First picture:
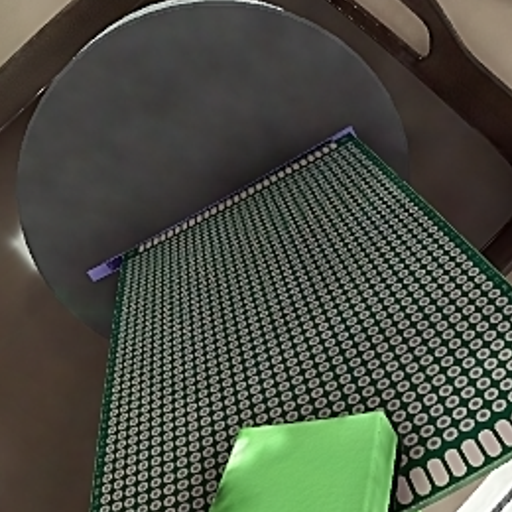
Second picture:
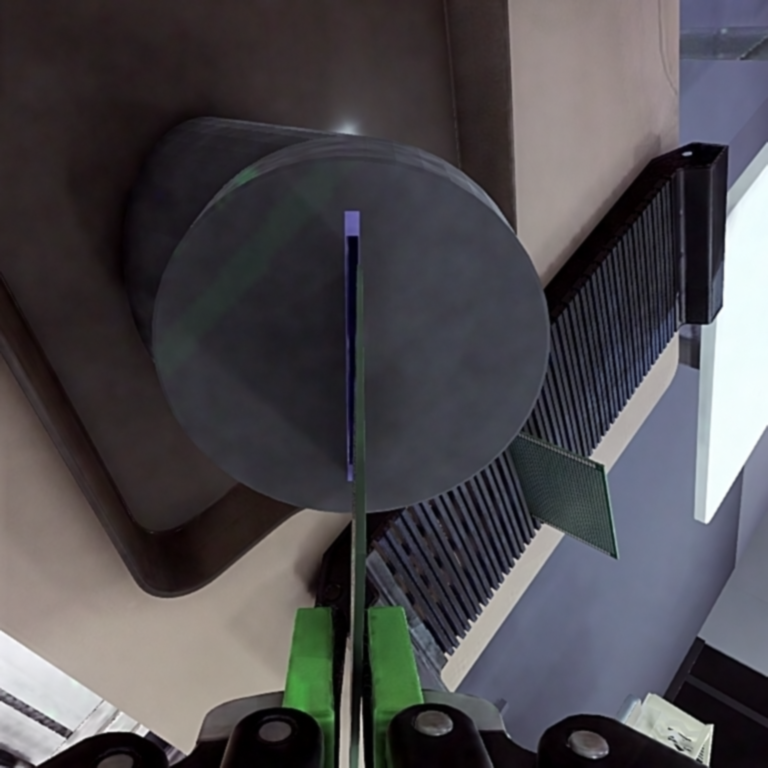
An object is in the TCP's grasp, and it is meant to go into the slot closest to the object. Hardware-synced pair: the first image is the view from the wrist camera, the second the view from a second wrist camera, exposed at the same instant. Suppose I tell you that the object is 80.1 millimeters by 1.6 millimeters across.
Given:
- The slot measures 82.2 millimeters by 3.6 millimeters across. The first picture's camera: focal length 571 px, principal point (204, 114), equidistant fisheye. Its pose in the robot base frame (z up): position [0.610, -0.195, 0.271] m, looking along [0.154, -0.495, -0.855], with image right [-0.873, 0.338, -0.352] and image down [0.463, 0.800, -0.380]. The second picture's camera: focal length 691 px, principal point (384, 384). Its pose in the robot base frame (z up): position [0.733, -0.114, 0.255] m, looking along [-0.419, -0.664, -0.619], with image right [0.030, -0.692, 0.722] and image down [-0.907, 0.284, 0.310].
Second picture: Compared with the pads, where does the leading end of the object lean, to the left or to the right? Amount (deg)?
2° right
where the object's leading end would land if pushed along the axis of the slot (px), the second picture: (356, 379)
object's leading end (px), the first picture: (236, 196)
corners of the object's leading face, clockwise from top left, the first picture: (123, 252), (349, 131), (351, 135), (126, 256)
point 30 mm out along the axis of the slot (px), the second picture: (351, 408)

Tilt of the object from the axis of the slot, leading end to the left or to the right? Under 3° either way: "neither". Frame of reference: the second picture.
neither
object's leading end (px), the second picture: (356, 381)
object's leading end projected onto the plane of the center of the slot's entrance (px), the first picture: (235, 194)

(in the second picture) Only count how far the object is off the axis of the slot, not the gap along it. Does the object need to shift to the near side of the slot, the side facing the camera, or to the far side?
near

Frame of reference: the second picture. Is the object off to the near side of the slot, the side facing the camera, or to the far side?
far

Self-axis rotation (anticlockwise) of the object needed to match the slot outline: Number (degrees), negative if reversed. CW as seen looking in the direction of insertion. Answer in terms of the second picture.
+1
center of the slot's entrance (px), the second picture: (352, 360)
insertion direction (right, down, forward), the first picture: [-0.05, -0.26, 0.97]
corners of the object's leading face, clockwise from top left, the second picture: (357, 264), (362, 264), (356, 479), (352, 479)
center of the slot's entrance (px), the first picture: (218, 208)

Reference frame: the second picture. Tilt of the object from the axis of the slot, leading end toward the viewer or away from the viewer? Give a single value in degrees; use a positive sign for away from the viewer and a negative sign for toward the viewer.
-1
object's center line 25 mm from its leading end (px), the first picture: (246, 232)
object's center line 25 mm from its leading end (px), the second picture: (356, 424)
